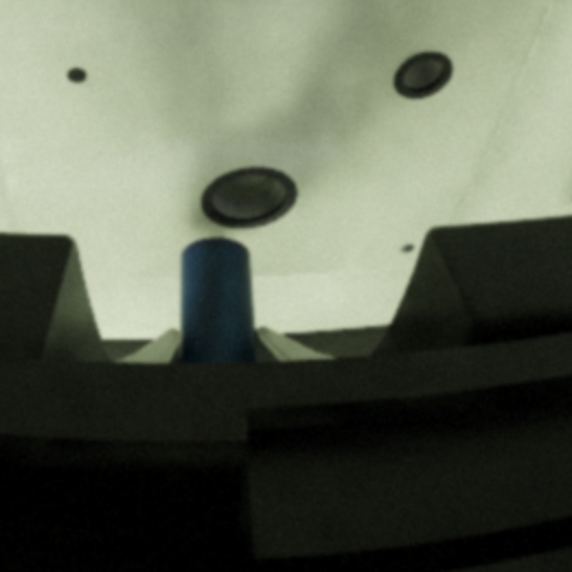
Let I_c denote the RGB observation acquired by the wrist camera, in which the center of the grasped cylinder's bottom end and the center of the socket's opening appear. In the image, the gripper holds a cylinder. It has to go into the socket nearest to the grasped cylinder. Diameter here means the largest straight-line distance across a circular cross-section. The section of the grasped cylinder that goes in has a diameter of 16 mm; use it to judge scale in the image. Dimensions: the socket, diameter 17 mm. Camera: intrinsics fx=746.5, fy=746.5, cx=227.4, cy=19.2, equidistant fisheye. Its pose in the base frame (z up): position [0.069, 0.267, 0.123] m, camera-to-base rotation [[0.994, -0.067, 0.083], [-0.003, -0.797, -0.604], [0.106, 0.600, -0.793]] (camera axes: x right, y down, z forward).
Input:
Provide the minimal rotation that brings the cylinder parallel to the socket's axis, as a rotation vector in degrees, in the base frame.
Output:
[0, 4, 0]
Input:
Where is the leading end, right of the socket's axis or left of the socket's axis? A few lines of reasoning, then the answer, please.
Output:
Leading end at (215,256), socket at (249,199)
Gap along the axis ≈ 8.7 mm
Pushed straight in, it lands at (211,226)
Its miss has a component of 40.9 px left
Scale that way ≈ 4.3 px/mm
Offset = 40.9 / 4.3 = 9.5 mm
Final answer: Left
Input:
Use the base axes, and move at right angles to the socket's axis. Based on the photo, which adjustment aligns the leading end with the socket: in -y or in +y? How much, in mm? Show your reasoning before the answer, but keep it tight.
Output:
Move right ≈ 9.5 mm, along [1.00, 0.08, 0.00]
Move away from the camera ≈ -8.3 mm, along [0.08, -1.00, 0.00]
y: 9.5 × 0.08 + -8.3 × -1.0 = 9.1 mm
Final answer: 9.1 mm +y
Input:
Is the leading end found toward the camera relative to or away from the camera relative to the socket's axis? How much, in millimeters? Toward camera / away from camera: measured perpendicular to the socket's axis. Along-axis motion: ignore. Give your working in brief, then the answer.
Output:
Leading end at (215,256), socket at (249,199)
Gap along the axis ≈ 8.7 mm
Pushed straight in, it lands at (211,226)
Its miss has a component of 21.5 px away from the camera
Scale that way ≈ 2.6 px/mm
Offset = 21.5 / 2.6 = 8.3 mm
Final answer: 8.3 mm away
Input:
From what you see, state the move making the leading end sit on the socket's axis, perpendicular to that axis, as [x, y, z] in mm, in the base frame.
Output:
[8.8, 9.0, 0.0]
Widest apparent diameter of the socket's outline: 75 px
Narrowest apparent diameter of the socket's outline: 46 px
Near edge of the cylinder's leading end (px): (211,235)
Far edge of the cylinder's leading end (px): (218,274)
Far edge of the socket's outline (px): (251,221)
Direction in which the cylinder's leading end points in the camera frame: [-0.03, -0.60, 0.80]
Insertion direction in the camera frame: [-0.11, -0.60, 0.79]
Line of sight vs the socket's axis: 51°
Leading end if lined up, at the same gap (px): (254,229)
